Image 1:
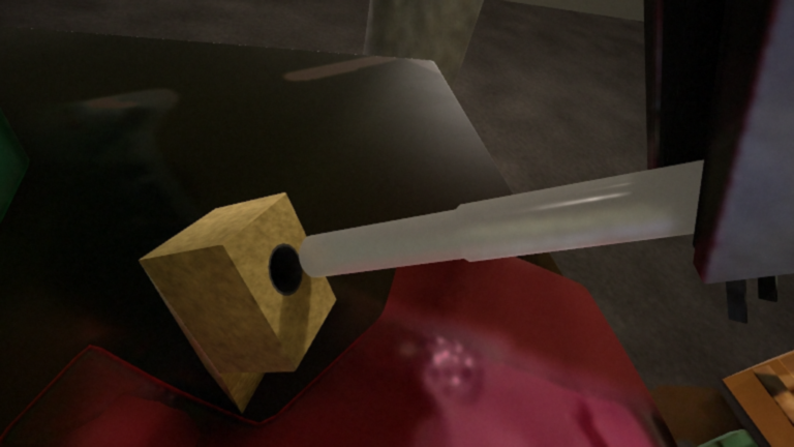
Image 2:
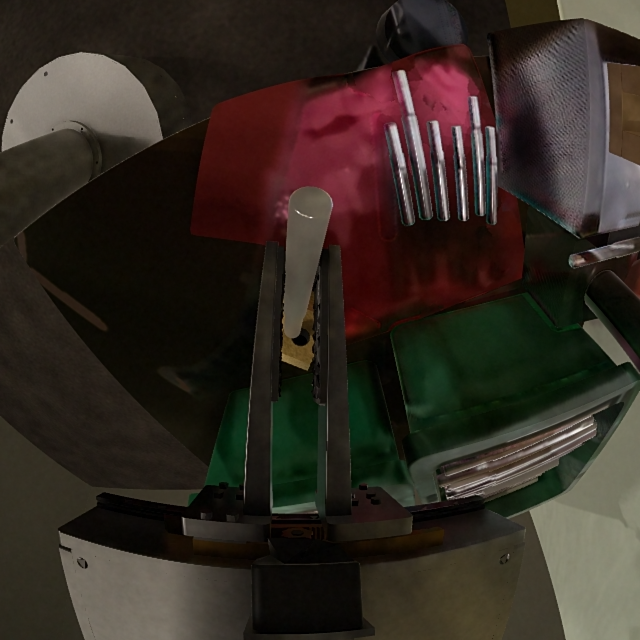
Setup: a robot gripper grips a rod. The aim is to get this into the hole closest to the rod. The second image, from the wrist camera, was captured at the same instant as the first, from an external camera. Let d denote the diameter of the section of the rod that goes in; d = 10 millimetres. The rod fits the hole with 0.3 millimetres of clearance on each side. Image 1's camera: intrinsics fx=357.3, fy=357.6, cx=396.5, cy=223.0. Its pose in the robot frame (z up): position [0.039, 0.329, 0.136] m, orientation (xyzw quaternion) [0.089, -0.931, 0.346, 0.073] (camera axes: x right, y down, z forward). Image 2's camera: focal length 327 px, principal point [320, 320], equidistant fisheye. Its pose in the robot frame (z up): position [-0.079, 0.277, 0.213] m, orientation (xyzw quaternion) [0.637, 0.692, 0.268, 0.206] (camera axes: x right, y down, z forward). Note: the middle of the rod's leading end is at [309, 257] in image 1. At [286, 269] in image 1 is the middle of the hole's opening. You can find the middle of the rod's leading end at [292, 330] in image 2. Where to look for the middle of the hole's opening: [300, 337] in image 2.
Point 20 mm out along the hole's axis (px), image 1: [366, 257]
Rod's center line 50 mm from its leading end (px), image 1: [532, 222]
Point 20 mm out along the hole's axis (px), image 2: [302, 327]
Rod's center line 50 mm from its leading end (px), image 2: [296, 301]
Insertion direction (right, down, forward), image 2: [-0.12, 0.31, 0.95]
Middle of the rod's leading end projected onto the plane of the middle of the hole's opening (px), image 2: [292, 331]
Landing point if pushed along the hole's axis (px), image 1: [301, 258]

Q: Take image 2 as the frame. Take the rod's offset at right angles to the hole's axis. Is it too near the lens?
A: No

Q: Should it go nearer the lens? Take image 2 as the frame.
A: Yes

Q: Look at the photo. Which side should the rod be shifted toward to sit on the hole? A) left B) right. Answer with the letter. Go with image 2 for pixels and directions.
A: B
